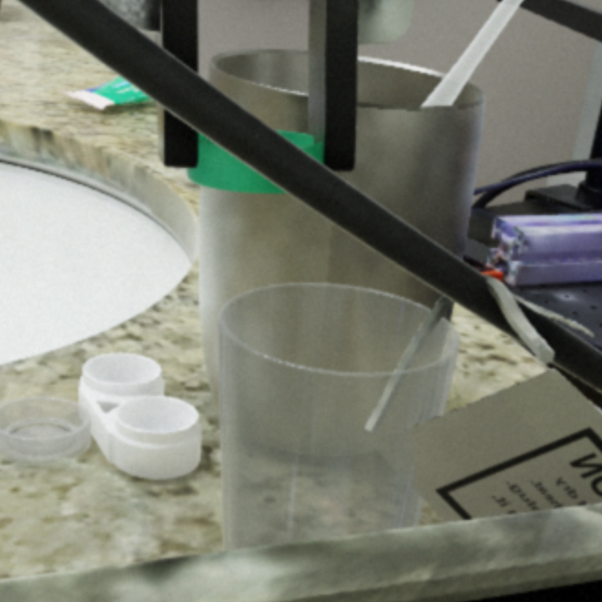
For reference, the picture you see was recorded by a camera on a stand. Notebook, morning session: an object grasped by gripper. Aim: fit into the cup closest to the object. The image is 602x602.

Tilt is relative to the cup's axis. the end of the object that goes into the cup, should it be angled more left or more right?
left
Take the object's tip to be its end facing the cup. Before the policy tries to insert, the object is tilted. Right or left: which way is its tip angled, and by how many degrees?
Right, 3.0 degrees
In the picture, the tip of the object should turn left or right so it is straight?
left
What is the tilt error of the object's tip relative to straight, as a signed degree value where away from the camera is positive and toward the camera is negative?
-4.6°
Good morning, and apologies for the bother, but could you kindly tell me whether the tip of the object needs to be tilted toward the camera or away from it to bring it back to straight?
Away
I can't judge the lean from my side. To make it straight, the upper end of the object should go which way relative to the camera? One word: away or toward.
toward
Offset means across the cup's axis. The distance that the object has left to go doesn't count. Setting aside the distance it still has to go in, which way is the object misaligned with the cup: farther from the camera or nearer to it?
Farther
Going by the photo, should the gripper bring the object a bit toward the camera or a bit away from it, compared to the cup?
A bit toward the camera, 19.8 mm.
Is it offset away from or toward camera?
Away
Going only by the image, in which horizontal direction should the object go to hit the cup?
Rightward
